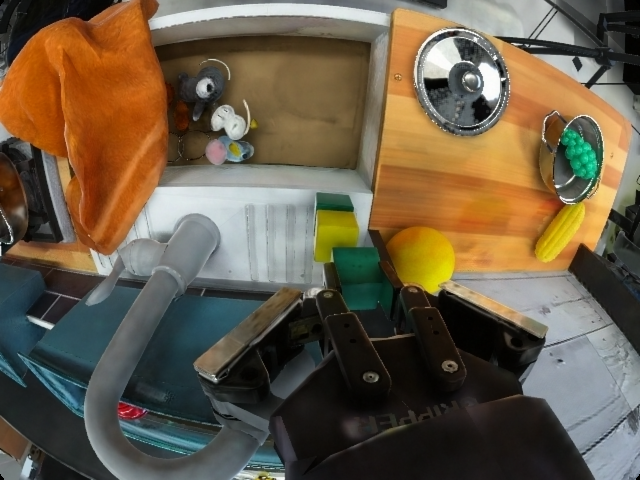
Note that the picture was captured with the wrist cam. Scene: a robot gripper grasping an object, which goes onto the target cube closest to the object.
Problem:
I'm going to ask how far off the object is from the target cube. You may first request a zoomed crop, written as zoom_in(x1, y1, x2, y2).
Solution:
zoom_in(300, 210, 420, 330)
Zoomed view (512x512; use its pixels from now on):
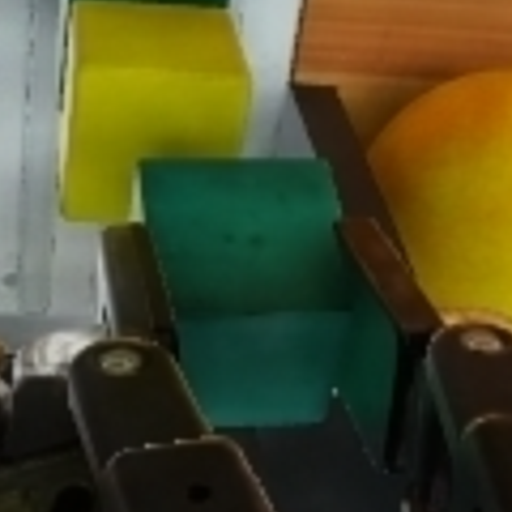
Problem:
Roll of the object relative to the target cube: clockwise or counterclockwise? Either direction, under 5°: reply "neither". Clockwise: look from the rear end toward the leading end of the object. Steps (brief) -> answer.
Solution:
Across its leading end, its midline runs from [128, 222] to [309, 220]
Matched to the target cube, that would run from [129, 220] to [308, 223]
So it's rolled about 2° counterclockwise
Answer: neither
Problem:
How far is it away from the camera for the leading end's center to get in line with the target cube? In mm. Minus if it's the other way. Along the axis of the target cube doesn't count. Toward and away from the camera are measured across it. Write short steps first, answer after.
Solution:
Leading end at [220, 221], target cube at [155, 155]
Gap along the axis ≈ 12.1 mm
Pushed straight on, it lands at [211, 180]
Its miss has a component of 35.1 px farther from the camera
Scale that way ≈ 5.09 px/mm
Offset = 35.1 / 5.09 = 6.9 mm
Answer: -6.9
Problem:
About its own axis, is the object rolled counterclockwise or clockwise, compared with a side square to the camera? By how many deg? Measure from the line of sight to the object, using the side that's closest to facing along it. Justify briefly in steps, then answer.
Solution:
Across its leading end, its midline runs from [128, 222] to [309, 220]
Square to the camera, that would run from [129, 237] to [310, 205]
So it's rolled about 14° clockwise
Answer: 14° clockwise
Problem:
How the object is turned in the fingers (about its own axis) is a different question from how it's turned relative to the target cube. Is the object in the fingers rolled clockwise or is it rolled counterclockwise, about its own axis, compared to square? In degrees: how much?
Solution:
2° clockwise
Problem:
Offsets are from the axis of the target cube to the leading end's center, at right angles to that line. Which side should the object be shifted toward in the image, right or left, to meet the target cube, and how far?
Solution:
Left, 8.3 mm
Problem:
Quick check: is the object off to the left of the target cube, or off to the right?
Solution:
It's off to the right.
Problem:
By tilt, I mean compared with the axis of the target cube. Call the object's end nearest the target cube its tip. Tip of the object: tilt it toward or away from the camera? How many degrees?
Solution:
Away, 14°
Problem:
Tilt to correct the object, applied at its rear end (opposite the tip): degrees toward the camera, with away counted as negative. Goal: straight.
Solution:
14°
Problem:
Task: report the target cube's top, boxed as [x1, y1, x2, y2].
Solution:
[60, 70, 255, 233]
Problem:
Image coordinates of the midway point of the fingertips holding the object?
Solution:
[237, 271]
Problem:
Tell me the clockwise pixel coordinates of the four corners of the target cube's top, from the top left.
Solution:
[74, 70], [255, 81], [228, 233], [60, 225]
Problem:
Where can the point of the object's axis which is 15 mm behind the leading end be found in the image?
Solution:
[233, 296]
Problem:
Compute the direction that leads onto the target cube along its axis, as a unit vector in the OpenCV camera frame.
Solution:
[-0.03, -0.50, 0.87]
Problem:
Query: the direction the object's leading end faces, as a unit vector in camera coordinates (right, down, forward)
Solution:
[-0.05, -0.69, 0.72]
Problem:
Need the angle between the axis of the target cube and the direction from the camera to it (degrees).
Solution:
32
